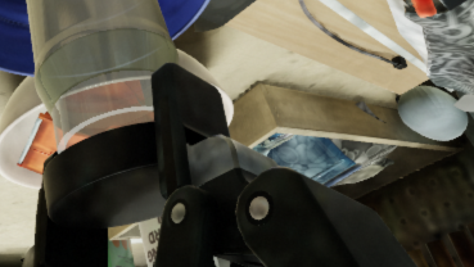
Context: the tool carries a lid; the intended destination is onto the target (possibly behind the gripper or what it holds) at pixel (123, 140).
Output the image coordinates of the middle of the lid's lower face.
(128, 162)
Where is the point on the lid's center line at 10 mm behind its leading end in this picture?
(136, 195)
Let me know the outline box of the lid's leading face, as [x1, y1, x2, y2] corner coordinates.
[42, 120, 211, 194]
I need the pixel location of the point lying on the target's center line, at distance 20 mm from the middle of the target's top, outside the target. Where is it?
(138, 204)
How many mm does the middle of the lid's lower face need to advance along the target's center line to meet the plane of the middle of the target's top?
7.9 mm
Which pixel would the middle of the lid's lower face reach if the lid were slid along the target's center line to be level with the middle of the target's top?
(122, 138)
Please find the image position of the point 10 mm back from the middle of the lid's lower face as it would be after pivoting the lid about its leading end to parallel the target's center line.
(136, 195)
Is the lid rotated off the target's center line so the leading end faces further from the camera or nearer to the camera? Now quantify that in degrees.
Nearer, 1°
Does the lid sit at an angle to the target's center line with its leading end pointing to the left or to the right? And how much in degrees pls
0°
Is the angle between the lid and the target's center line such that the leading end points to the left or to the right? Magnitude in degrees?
0°
